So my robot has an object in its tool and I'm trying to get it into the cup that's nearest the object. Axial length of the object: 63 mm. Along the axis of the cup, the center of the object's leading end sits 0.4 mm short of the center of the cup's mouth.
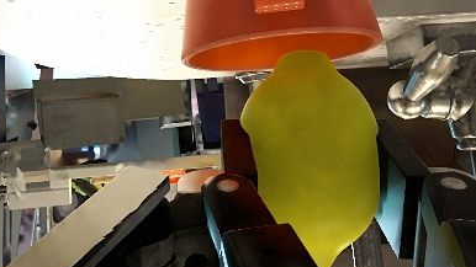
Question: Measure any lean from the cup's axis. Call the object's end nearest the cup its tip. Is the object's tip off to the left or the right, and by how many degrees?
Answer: The right, 4°
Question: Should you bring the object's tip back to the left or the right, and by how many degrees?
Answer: The left, 4°
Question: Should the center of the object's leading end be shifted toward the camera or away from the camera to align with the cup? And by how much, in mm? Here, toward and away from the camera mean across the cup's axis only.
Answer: 2.7 mm away
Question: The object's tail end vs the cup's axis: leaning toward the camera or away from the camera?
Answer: Toward
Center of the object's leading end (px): (303, 51)
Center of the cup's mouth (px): (280, 54)
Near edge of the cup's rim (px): (276, 36)
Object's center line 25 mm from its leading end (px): (307, 138)
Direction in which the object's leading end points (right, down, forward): [0.01, -0.97, 0.26]
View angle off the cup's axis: 80 degrees
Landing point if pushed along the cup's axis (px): (303, 50)
